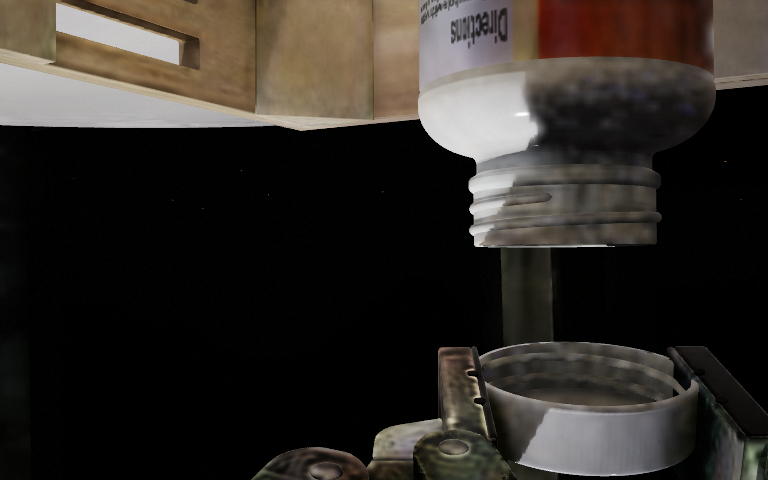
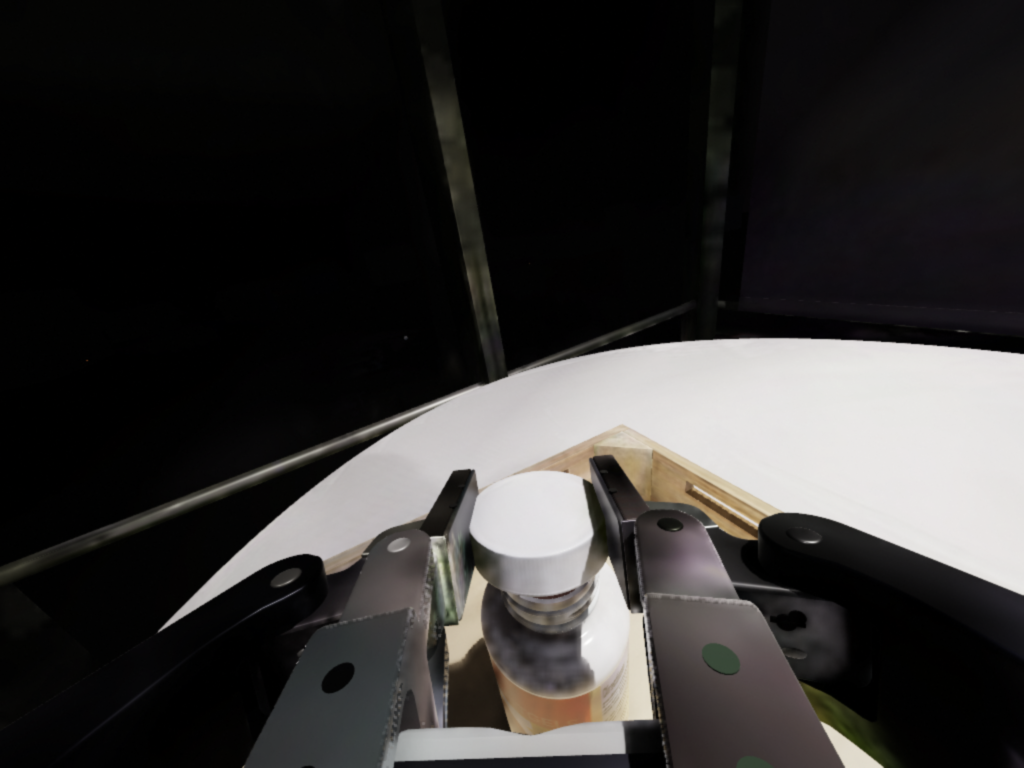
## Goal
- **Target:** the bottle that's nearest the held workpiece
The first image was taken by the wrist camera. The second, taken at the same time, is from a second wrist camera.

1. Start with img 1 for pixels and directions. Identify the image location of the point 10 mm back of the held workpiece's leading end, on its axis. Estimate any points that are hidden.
(580, 423)
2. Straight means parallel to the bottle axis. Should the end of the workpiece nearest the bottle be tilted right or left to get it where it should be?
left
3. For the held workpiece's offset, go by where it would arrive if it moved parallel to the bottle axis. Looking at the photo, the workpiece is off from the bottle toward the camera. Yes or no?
Yes
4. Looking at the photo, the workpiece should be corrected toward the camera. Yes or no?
No
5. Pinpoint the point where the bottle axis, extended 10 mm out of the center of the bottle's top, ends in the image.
(564, 297)
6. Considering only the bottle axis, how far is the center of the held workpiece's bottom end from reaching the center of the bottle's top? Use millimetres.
22.7 mm
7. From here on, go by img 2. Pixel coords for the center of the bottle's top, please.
(545, 555)
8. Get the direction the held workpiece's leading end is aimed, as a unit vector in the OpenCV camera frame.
[0.13, 0.96, 0.24]
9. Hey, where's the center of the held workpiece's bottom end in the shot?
(539, 539)
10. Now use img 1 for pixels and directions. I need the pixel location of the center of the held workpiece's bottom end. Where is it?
(581, 370)
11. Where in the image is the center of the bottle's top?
(563, 245)
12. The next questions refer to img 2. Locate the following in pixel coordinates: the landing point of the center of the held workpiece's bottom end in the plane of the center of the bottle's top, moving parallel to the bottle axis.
(547, 590)
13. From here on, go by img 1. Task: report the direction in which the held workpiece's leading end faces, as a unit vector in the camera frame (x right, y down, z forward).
[-0.01, -0.99, -0.15]
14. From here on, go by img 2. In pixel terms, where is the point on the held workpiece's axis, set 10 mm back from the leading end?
(535, 509)
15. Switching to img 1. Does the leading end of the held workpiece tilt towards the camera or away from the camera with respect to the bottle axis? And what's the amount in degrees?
10° towards
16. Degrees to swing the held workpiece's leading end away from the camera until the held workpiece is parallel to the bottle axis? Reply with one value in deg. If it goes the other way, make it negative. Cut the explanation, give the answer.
+10
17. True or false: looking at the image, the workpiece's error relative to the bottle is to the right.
True
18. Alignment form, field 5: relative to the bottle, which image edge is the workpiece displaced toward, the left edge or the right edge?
Right edge
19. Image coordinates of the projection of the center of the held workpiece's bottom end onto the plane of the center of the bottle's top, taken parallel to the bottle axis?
(579, 244)
